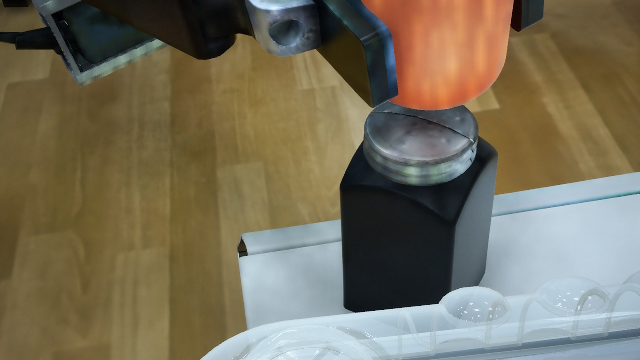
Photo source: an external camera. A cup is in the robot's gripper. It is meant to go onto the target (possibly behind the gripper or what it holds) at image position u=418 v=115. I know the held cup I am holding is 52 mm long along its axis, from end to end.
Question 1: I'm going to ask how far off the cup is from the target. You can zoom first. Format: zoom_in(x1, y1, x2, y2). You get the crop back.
zoom_in(270, 0, 550, 280)
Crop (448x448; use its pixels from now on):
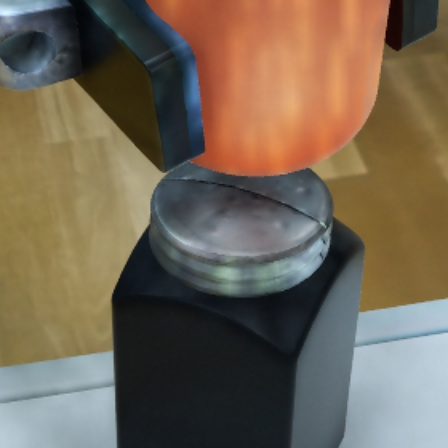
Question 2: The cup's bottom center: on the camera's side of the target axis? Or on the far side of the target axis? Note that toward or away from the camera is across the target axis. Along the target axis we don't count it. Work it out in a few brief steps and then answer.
Bottom at [247, 67], target at [238, 184]
Gap along the axis ≈ 23.4 mm
Pushed straight on, it lands at [247, 188]
Its miss has a component of 3.8 px towards the camera
Scale that way ≈ 3.49 px/mm
Offset = 3.8 / 3.49 = 1.1 mm
Answer: Camera's side
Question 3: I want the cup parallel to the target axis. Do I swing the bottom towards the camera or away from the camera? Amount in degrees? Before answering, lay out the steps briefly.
If it were straight, the cup would be seen about 59° from end-on
It's seen about 35° from end-on
Its top leans 59 - 35 = 24° towards the camera, so its bottom points away from the camera
Answer: Towards, 24°
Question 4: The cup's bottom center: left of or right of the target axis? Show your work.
Bottom at [247, 67], target at [238, 184]
Gap along the axis ≈ 23.4 mm
Pushed straight on, it lands at [247, 188]
Its miss has a component of 9.2 px right
Scale that way ≈ 5.98 px/mm
Offset = 9.2 / 5.98 = 1.5 mm
Answer: Right
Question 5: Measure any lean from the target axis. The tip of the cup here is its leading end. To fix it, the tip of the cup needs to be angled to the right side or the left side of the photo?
It needs to be angled to the right side.
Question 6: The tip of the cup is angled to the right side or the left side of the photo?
It is angled to the left side.
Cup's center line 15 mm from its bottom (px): [258, 9]
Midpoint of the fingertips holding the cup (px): [307, 58]
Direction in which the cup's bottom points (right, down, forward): [-0.01, 0.45, 0.89]
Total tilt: 24°
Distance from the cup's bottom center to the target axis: 1.9 mm
